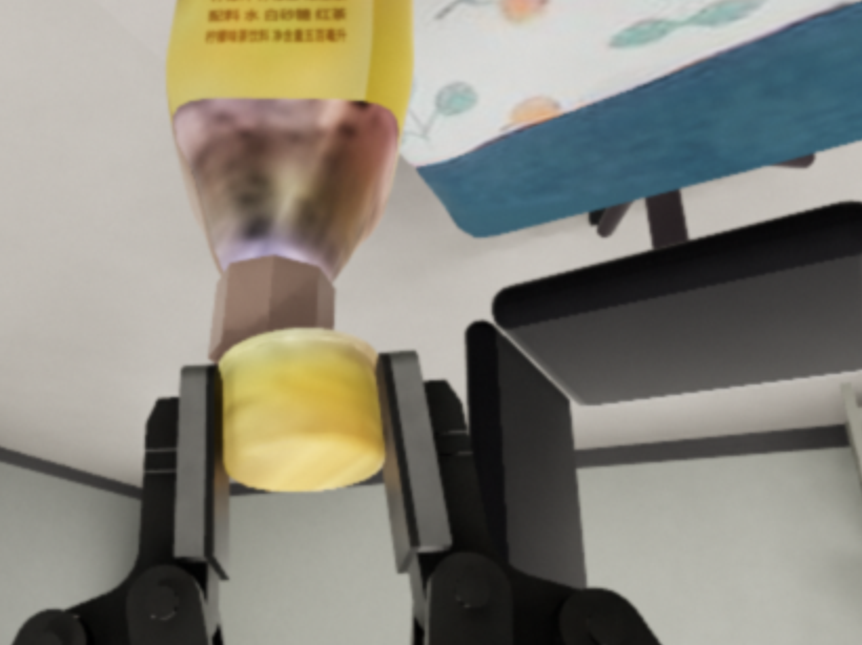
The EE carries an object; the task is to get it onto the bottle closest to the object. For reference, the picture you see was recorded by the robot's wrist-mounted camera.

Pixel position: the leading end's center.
x=297, y=366
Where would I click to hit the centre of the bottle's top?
x=269, y=361
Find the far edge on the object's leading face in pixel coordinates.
x=294, y=399
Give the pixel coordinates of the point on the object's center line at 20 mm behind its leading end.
x=304, y=460
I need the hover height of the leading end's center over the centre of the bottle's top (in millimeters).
4 mm
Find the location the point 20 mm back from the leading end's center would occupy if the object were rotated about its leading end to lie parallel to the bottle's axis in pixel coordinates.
x=291, y=462
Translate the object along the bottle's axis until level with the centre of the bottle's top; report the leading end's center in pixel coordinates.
x=298, y=351
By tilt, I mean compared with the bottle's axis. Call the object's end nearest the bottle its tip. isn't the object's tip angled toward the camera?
no
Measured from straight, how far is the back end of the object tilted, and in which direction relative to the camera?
4°, toward the camera
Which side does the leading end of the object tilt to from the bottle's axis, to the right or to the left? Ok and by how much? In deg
left, 7°
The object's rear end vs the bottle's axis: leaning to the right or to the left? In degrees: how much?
right, 7°
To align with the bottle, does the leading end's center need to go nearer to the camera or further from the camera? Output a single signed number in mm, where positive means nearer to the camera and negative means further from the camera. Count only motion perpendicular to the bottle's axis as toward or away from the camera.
-7
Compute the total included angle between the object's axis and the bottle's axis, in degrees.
8°
